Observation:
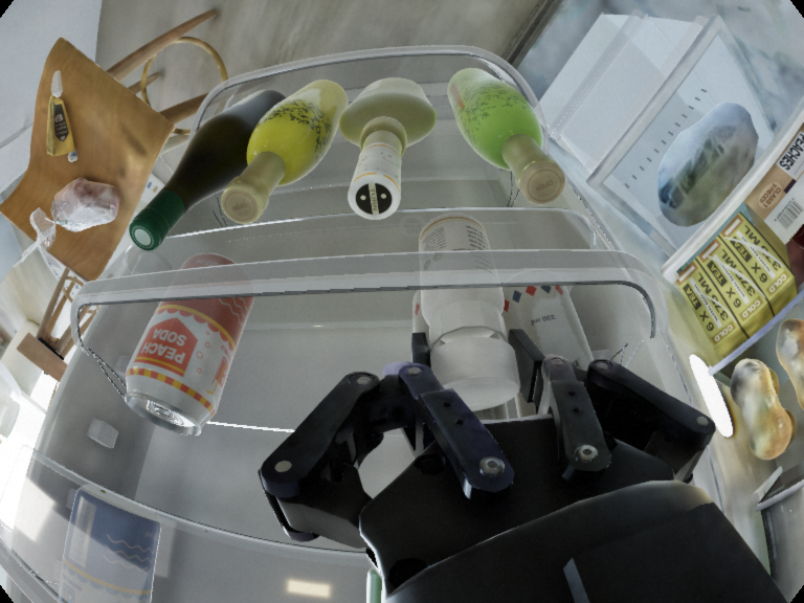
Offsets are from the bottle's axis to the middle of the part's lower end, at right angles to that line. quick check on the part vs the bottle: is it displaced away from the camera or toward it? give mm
away from the camera, 3.9 mm
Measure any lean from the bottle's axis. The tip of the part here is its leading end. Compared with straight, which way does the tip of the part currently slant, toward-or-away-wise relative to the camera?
Toward the camera
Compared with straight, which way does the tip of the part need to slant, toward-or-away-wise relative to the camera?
Away from the camera
